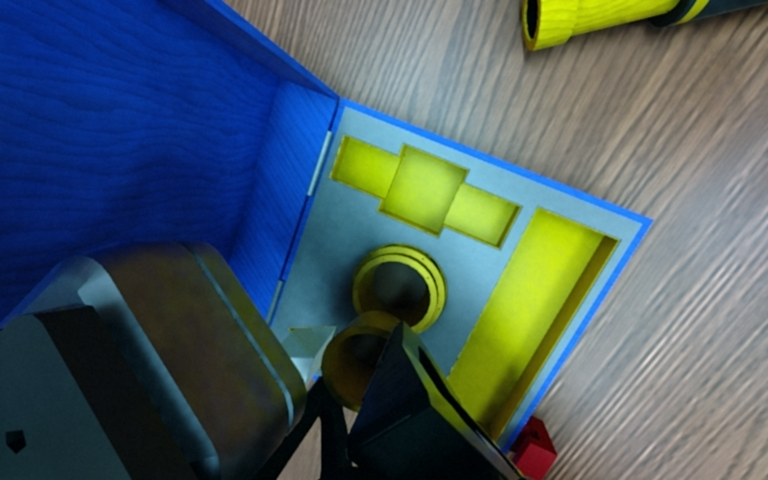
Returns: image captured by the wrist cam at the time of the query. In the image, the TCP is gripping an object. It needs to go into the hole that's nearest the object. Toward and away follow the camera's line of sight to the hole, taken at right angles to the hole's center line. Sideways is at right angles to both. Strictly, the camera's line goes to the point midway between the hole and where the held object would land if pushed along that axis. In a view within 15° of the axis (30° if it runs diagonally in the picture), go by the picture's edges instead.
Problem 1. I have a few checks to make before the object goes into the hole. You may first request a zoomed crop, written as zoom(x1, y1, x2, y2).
zoom(270, 210, 490, 430)
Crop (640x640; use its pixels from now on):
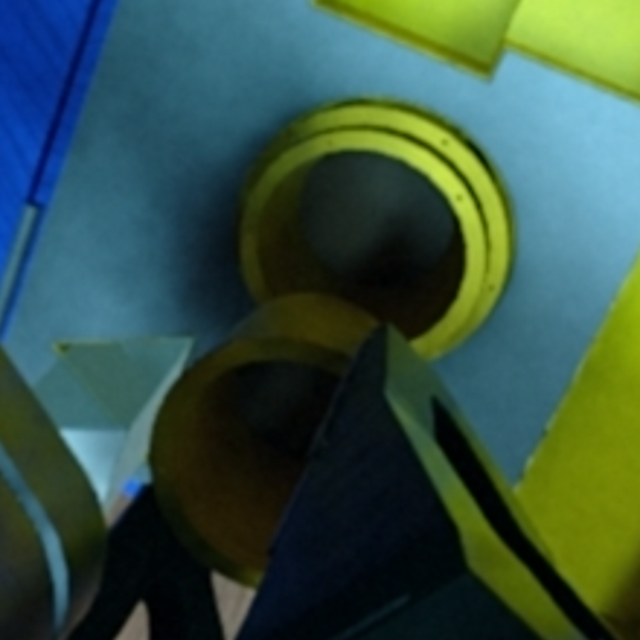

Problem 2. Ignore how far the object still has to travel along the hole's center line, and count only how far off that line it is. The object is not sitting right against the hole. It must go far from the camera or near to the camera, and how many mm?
Near to the camera, by 19 mm.

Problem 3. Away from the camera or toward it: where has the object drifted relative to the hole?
Away from it

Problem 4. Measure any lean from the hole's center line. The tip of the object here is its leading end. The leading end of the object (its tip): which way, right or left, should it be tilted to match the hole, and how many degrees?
Right, 2°

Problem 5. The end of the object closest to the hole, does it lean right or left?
It leans left.

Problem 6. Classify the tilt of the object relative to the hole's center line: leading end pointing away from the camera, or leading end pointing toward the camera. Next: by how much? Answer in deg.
away, 3°
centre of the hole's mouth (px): (359, 251)
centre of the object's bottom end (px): (313, 379)
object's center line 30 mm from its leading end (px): (283, 469)
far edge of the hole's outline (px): (323, 341)
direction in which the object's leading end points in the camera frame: [0.13, -0.14, 0.98]
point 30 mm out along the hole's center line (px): (333, 315)
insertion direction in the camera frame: [0.18, -0.19, 0.97]
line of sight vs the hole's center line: 23°
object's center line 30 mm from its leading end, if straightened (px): (274, 476)
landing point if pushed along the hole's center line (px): (332, 332)
